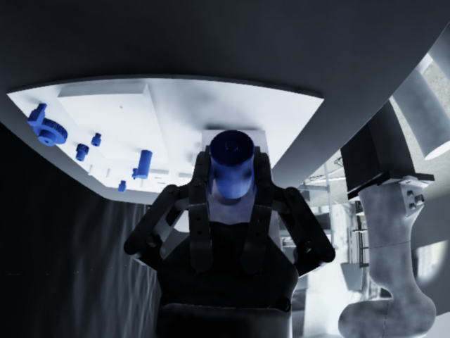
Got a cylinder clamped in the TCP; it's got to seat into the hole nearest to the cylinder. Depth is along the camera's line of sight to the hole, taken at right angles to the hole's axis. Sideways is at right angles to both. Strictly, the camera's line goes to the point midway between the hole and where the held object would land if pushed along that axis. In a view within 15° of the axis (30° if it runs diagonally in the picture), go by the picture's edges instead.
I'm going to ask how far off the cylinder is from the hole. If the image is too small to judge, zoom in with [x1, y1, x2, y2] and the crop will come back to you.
[150, 110, 270, 230]
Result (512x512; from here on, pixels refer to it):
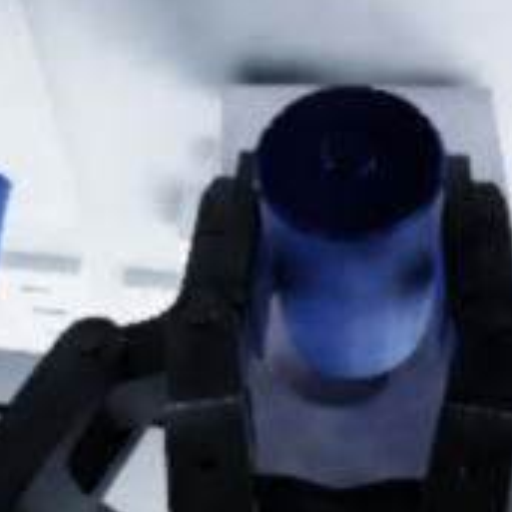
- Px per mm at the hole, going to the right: 4.3
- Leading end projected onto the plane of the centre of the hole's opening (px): x=351, y=319
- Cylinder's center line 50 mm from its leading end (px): x=351, y=189
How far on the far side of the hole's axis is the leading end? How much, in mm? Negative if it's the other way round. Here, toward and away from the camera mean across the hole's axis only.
5.2
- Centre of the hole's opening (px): x=333, y=335
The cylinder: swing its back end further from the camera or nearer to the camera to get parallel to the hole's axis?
Nearer
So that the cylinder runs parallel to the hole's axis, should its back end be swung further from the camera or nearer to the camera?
Nearer
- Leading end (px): x=354, y=312
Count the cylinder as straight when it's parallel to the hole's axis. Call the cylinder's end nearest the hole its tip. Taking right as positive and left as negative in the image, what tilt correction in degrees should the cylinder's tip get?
-10°
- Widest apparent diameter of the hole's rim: 145 px
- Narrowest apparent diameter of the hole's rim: 137 px
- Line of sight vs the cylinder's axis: 26 degrees
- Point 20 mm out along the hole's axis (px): x=343, y=307
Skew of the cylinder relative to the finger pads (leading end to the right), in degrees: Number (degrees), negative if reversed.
0
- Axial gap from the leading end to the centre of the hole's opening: 5.5 mm
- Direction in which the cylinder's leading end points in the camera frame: [0.05, 0.50, 0.87]
